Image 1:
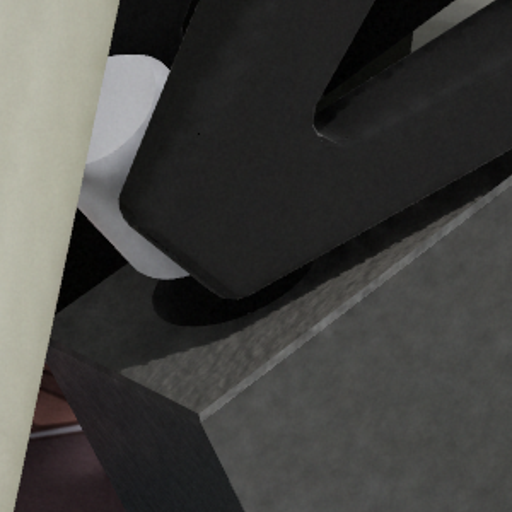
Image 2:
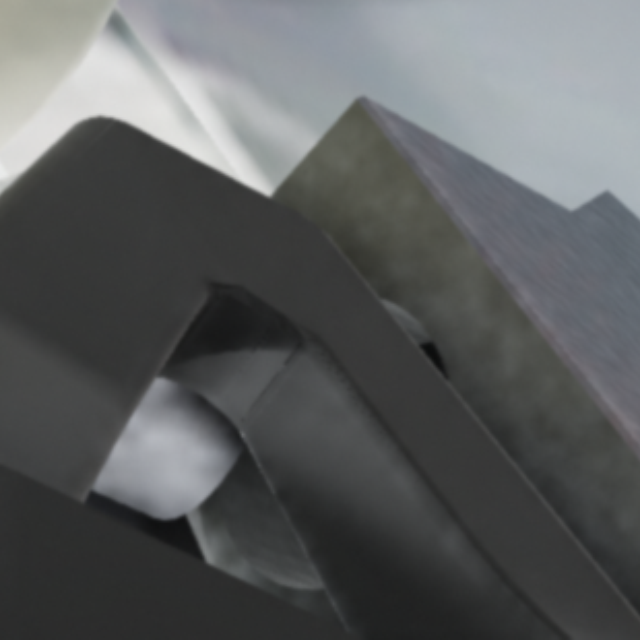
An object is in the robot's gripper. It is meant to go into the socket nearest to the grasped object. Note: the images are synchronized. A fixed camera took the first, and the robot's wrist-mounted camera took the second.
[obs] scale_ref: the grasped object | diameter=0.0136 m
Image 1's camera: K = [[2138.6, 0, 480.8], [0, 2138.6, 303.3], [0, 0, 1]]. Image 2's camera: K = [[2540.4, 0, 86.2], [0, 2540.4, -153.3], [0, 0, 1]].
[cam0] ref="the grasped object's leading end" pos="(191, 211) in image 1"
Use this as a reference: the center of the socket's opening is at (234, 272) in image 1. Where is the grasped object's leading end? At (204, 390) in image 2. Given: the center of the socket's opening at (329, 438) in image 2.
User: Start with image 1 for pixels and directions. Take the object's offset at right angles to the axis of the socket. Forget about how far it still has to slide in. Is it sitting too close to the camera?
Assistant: Yes
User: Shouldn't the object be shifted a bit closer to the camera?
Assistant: No
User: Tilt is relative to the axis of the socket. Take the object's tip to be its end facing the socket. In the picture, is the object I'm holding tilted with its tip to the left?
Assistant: No
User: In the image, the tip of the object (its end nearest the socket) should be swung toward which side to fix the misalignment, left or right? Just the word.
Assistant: left
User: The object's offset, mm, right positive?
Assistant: -1 mm
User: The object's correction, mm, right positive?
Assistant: 1 mm
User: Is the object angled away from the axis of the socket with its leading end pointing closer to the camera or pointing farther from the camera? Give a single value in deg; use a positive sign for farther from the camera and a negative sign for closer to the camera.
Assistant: 16
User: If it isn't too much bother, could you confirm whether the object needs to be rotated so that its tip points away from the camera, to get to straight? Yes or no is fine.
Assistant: No
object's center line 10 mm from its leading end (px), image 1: (126, 142)
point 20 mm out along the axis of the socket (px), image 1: (143, 75)
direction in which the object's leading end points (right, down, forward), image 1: [0.42, 0.53, 0.74]
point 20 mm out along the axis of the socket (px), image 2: (67, 330)
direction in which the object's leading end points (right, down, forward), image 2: [0.85, 0.43, 0.31]
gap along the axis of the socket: 0.008 m
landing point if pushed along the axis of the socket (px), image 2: (301, 429)
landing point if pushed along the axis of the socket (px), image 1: (226, 286)
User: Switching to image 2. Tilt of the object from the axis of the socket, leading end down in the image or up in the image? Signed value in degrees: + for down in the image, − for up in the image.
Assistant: 1
